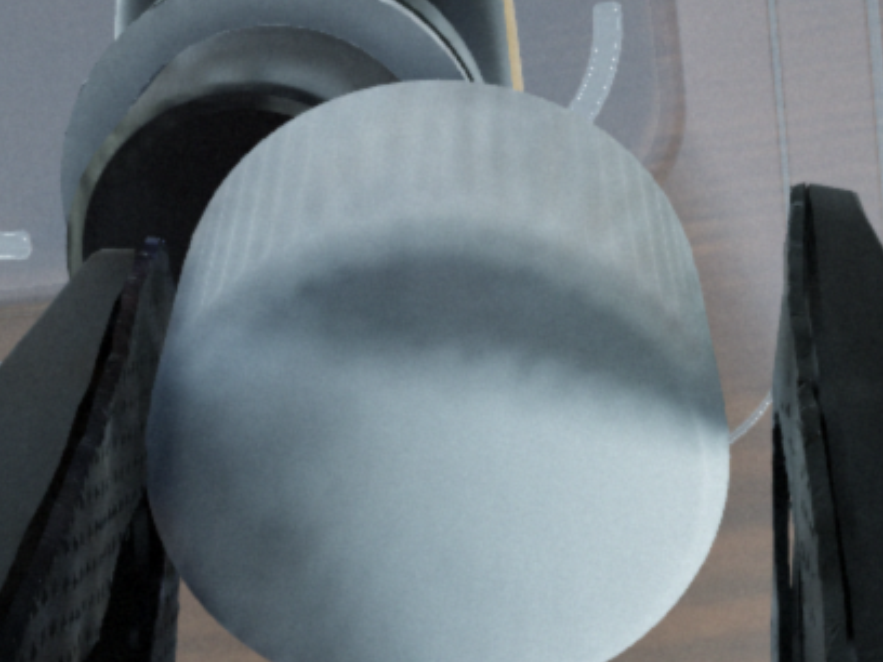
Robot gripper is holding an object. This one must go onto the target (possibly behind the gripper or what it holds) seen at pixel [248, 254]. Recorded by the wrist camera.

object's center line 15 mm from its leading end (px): (436, 472)
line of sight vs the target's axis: 19°

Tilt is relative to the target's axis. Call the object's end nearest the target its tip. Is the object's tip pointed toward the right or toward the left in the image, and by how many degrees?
Toward the left, 4°

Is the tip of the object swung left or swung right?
It's swung left.

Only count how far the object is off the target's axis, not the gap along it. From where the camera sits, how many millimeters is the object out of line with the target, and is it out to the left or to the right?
12 mm, to the right

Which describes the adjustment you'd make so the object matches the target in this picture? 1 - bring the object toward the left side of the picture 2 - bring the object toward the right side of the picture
1
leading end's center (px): (440, 313)

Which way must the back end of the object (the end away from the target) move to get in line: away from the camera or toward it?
Toward it

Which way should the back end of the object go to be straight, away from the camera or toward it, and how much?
Toward the camera, 12 degrees.
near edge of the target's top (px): (291, 79)
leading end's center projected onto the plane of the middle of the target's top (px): (442, 290)
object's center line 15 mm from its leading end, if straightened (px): (431, 415)
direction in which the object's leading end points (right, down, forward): [0.00, -0.38, 0.93]
